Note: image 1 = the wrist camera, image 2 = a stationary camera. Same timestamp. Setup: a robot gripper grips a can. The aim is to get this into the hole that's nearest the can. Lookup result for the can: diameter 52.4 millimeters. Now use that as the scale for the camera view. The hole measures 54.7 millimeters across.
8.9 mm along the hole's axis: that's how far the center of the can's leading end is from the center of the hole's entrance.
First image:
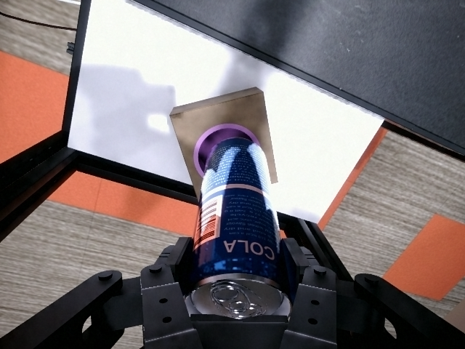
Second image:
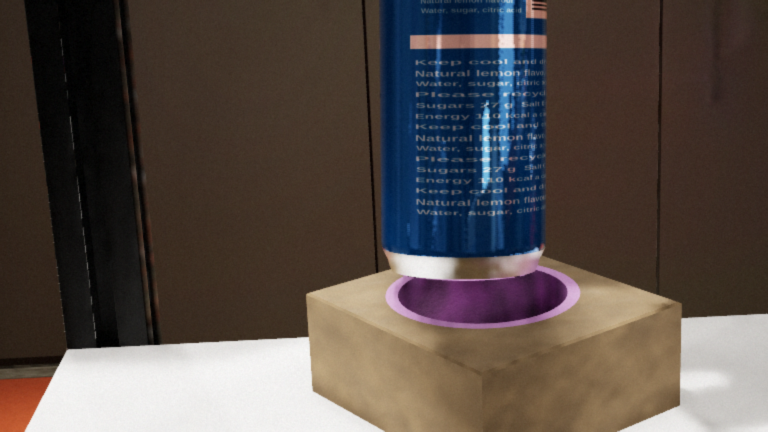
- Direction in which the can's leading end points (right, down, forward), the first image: [0.01, -0.57, 0.82]
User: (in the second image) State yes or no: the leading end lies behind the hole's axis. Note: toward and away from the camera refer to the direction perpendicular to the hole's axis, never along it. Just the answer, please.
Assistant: No
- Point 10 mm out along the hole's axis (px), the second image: x=481, y=263
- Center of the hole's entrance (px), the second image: x=482, y=292
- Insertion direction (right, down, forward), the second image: [0.05, 0.95, 0.29]
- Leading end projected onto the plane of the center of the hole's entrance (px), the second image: x=464, y=296
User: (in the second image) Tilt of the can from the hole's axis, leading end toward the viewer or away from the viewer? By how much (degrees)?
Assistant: Toward, 11 degrees
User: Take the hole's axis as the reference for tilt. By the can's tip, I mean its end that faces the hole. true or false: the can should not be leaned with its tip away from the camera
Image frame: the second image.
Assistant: false
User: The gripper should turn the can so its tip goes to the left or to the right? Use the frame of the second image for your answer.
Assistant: So the tip goes to the right.
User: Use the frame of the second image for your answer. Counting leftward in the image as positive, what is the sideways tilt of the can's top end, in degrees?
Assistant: -2°
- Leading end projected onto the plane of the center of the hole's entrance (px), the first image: x=235, y=156
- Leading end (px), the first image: x=236, y=160
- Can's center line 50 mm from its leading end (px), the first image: x=236, y=196
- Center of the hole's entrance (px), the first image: x=227, y=157
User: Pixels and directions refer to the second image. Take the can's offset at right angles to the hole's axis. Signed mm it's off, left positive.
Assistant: 5.9 mm
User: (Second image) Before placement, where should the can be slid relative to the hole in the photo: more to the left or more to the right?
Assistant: It should be slid more to the right.
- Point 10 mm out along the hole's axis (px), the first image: x=228, y=161
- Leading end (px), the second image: x=463, y=270
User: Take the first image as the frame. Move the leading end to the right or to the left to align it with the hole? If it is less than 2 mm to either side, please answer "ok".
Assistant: Left
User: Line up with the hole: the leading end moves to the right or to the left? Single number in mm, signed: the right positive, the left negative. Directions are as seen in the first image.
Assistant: -6.7
